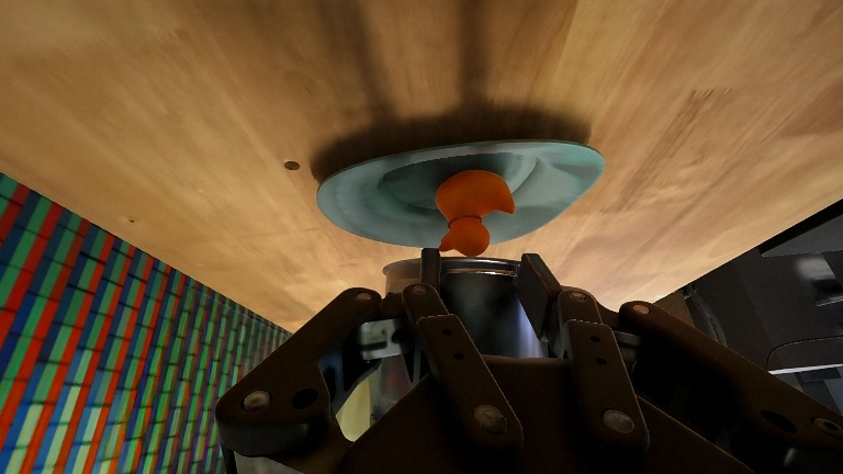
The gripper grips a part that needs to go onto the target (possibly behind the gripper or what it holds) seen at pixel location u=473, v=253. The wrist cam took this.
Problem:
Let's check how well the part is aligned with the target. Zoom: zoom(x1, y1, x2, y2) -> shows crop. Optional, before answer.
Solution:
zoom(380, 180, 610, 410)
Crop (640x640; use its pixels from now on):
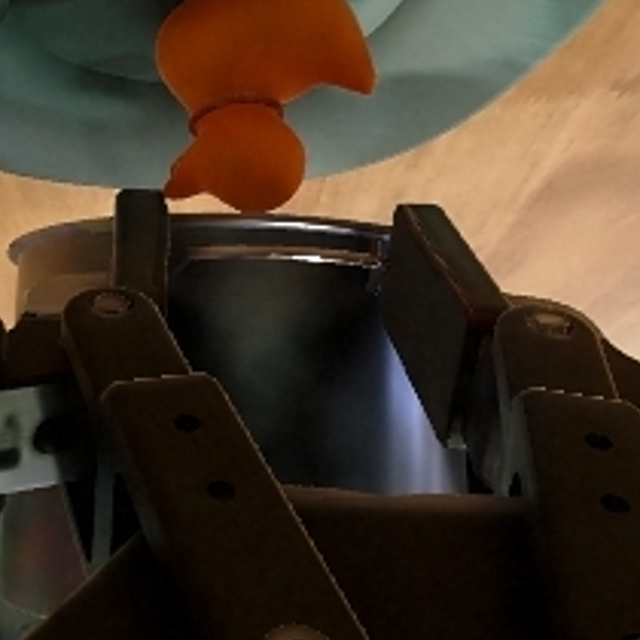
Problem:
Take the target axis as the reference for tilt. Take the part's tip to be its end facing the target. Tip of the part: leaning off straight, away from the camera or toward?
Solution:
Toward
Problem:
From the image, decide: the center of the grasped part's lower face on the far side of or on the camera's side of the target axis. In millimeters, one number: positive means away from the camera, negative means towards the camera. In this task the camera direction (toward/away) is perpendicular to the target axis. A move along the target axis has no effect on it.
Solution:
-2.3
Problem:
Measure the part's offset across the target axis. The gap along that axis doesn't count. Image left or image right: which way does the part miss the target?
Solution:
Image left
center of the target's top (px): (259, 204)
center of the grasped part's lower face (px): (233, 259)
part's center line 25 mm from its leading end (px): (231, 378)
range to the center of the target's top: 23.0 cm
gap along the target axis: 12.4 mm
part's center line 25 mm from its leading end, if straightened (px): (250, 375)
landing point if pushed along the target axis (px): (225, 205)
